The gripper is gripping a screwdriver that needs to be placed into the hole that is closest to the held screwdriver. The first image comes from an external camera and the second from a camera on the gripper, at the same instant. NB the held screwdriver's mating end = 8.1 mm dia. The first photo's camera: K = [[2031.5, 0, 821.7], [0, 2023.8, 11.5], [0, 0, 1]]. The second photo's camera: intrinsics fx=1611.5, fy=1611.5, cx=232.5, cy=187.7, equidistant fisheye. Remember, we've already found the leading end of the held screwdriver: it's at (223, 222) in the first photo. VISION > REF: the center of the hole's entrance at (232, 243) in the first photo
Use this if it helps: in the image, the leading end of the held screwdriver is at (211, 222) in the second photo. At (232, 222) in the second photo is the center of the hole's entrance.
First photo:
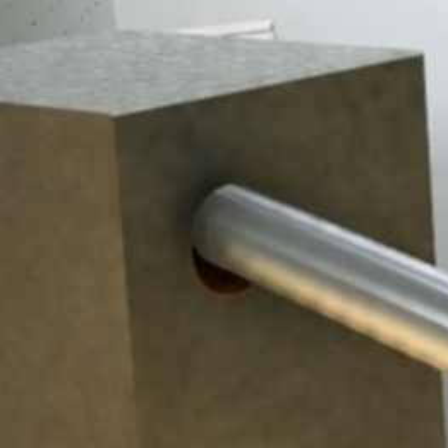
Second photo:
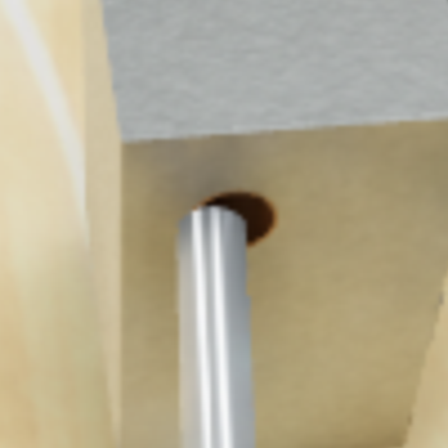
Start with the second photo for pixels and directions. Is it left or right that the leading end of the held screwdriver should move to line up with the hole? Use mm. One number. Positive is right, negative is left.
2.4

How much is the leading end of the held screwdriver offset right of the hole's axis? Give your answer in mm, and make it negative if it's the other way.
-2.4

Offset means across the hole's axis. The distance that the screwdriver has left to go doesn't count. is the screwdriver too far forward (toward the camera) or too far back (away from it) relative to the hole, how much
too far forward, 3.6 mm

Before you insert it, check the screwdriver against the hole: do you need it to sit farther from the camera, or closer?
Farther

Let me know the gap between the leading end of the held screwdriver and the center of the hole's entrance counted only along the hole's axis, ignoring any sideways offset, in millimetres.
2.4 mm

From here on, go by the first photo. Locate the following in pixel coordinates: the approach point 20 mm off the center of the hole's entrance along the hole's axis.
(378, 265)

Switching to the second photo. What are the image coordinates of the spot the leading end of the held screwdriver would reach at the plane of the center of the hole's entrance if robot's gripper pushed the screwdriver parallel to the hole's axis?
(208, 206)

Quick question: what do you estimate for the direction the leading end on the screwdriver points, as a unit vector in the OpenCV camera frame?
[-0.03, -0.84, 0.54]

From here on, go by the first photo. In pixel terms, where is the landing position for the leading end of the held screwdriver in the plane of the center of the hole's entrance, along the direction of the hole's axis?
(206, 219)

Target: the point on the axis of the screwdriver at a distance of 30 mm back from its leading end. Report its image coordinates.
(426, 312)

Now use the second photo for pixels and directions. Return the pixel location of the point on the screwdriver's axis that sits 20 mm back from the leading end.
(216, 379)

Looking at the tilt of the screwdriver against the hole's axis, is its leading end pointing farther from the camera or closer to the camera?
Closer

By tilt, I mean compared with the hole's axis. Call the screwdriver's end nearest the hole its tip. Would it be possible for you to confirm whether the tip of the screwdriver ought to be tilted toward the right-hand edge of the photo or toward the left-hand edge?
It ought to be tilted toward the left-hand edge.

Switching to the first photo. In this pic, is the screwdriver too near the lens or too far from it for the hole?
Too near

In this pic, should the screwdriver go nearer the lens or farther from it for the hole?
Farther

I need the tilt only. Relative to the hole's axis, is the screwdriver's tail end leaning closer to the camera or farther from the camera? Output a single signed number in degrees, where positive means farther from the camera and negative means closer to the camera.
-3

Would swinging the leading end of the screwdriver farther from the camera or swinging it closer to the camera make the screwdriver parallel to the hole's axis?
Closer
